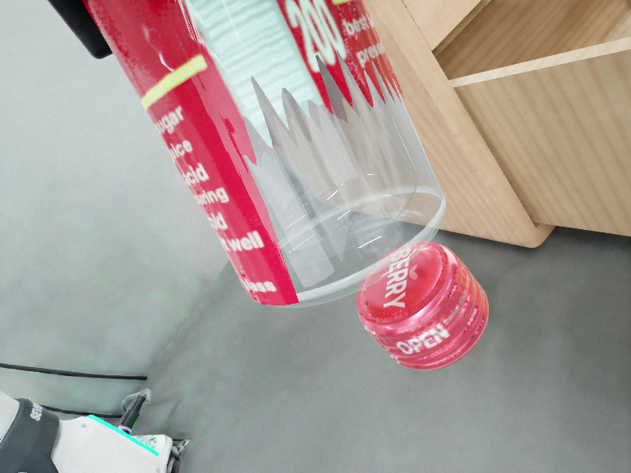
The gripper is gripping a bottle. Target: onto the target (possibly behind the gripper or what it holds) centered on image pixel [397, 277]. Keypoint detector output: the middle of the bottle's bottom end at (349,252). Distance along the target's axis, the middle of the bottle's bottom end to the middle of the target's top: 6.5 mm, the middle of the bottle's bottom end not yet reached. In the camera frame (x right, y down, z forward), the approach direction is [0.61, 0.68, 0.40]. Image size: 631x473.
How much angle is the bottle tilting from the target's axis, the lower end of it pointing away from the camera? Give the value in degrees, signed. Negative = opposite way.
-7

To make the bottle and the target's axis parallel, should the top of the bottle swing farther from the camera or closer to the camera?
Closer

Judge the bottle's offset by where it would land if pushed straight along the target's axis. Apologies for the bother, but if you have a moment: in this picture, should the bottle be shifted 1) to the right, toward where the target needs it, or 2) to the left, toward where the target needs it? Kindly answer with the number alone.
1

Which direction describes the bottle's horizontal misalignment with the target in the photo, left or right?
Left

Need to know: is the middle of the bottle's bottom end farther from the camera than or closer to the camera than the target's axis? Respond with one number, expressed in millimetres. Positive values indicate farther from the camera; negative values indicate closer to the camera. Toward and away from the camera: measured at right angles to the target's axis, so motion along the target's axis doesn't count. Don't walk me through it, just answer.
12.6

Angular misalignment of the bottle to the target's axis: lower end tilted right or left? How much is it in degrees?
Left, 14°
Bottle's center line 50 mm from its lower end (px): (257,64)
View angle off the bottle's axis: 69°
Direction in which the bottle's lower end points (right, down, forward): [0.43, 0.85, 0.29]
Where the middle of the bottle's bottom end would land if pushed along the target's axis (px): (363,269)
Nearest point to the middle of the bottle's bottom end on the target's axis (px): (382,259)
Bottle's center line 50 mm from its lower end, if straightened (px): (210,95)
